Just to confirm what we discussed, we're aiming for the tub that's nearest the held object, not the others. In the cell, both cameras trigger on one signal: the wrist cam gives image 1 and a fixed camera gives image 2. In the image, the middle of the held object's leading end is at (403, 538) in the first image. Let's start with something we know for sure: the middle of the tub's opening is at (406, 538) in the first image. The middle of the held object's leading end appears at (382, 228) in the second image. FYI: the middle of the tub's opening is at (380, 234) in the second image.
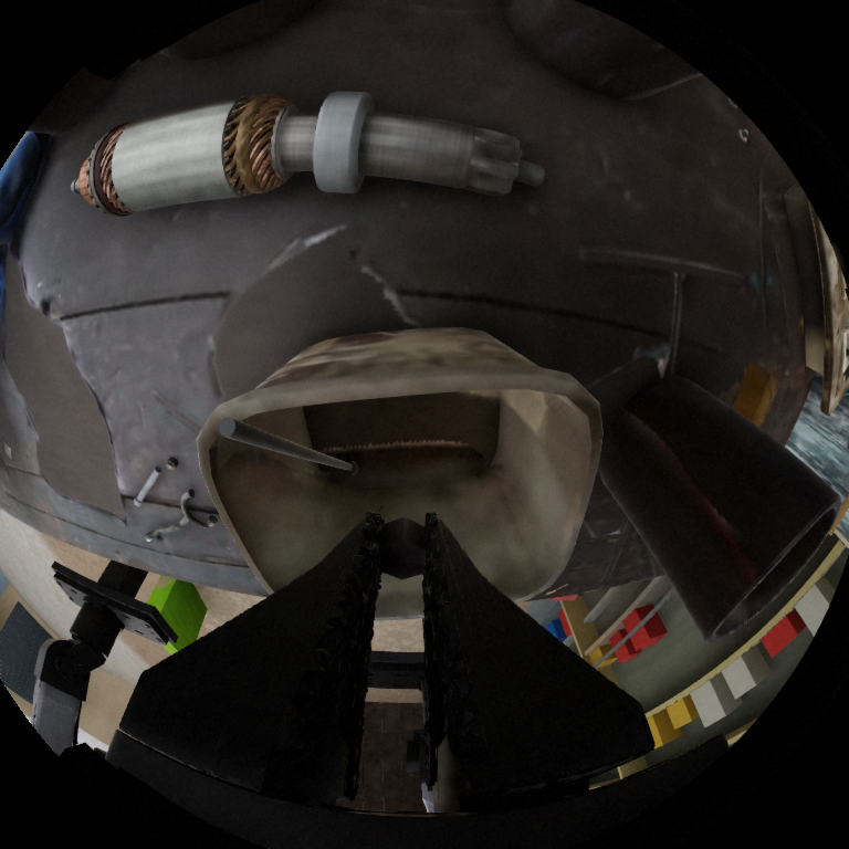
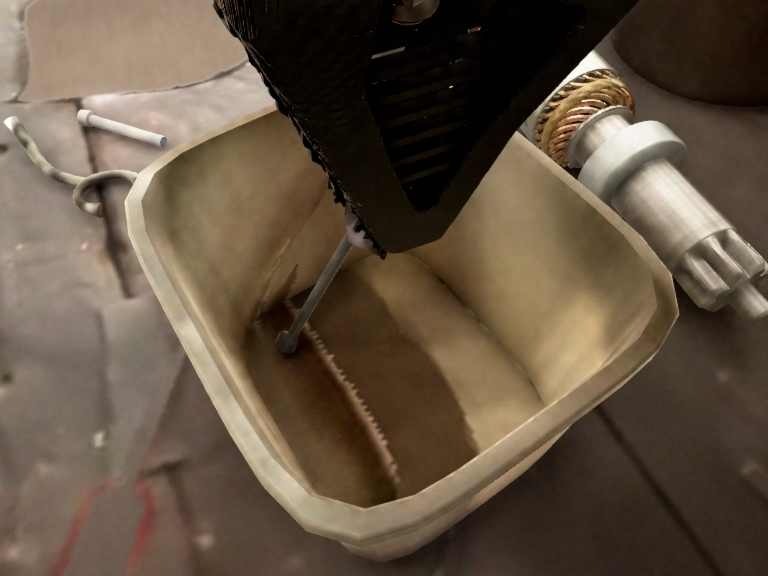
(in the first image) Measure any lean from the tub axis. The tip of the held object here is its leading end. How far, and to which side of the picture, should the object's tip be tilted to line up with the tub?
4° to the left
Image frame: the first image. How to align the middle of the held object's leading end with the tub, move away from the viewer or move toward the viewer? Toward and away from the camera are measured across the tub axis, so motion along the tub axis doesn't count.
Away
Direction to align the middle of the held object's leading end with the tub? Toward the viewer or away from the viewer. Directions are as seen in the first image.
Away
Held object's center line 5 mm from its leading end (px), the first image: (402, 550)
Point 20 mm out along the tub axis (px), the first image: (408, 592)
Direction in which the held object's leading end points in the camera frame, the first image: [0.00, -0.46, 0.89]
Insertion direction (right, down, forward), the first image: [-0.07, -0.48, 0.88]
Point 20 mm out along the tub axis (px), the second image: (377, 174)
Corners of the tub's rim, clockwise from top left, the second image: (116, 180), (409, 55), (700, 300), (326, 565)
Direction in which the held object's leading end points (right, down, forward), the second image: [0.04, 0.62, 0.78]
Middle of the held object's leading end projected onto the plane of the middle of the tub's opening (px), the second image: (382, 230)
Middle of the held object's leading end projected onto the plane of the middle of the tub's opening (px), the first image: (403, 536)
